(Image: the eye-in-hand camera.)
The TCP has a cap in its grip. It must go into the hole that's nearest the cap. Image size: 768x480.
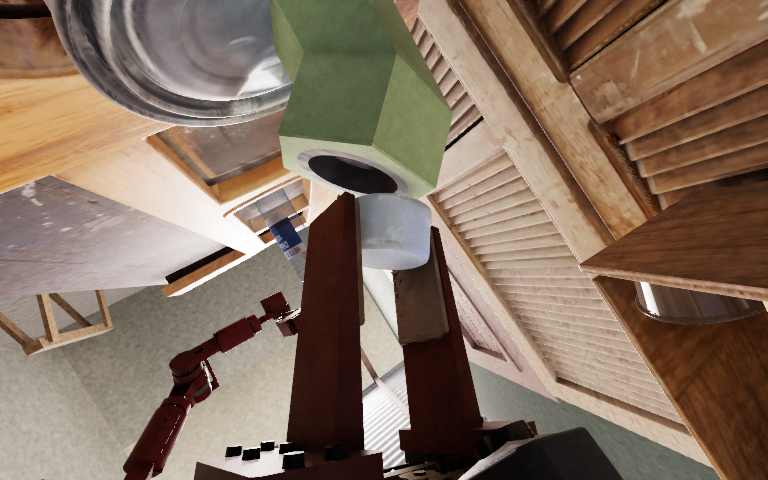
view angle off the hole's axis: 71 degrees
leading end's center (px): (388, 213)
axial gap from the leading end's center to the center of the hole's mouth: 9.2 mm
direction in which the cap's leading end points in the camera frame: [0.06, -0.94, 0.33]
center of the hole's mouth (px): (353, 177)
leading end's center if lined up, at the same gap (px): (346, 201)
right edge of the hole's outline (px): (397, 189)
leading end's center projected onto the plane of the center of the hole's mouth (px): (394, 189)

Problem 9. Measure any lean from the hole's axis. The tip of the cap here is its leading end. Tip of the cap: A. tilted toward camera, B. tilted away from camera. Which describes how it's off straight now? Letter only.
B

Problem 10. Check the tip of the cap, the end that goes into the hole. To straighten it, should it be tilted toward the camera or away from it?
Toward the camera
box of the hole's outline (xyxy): [308, 155, 397, 195]
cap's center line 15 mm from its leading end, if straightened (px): (377, 253)
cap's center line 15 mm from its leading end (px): (385, 253)
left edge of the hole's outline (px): (308, 164)

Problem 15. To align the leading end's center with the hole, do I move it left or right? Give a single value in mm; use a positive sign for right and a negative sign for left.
-15.3
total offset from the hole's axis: 15.4 mm
